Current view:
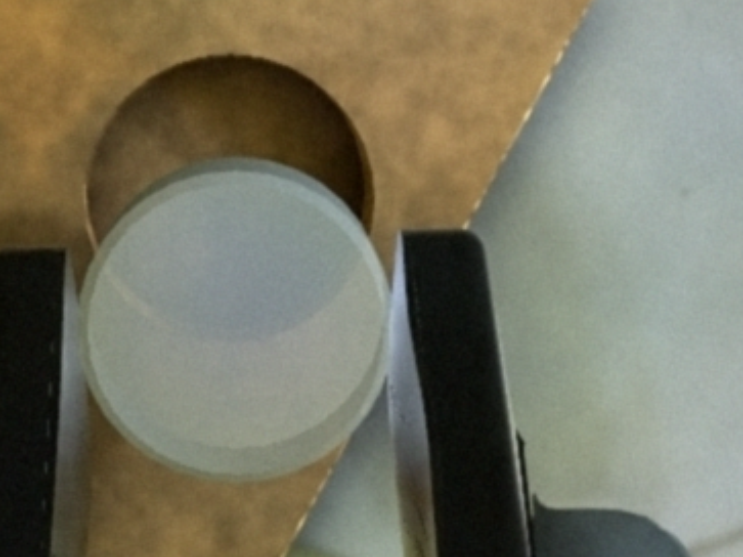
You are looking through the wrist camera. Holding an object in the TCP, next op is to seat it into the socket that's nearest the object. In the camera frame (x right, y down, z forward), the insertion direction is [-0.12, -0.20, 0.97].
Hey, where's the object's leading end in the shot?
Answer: (237, 304)

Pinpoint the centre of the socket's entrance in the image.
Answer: (230, 200)

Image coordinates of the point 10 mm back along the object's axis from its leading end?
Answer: (236, 324)

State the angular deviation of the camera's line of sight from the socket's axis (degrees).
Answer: 8 deg

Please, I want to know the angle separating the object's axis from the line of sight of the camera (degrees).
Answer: 10 deg

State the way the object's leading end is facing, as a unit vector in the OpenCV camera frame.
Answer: [-0.06, -0.19, 0.98]

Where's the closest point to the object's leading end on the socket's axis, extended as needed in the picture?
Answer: (236, 214)

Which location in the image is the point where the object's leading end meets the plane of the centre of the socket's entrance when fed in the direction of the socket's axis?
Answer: (231, 286)

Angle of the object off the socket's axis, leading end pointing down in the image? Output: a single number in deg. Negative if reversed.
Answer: 1

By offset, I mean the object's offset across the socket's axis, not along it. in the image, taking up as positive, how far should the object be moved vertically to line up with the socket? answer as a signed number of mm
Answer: +8 mm

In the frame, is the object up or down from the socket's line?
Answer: It's down from the line in the frame.

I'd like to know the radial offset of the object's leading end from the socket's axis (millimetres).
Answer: 8 mm

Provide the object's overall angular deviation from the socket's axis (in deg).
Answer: 4 deg
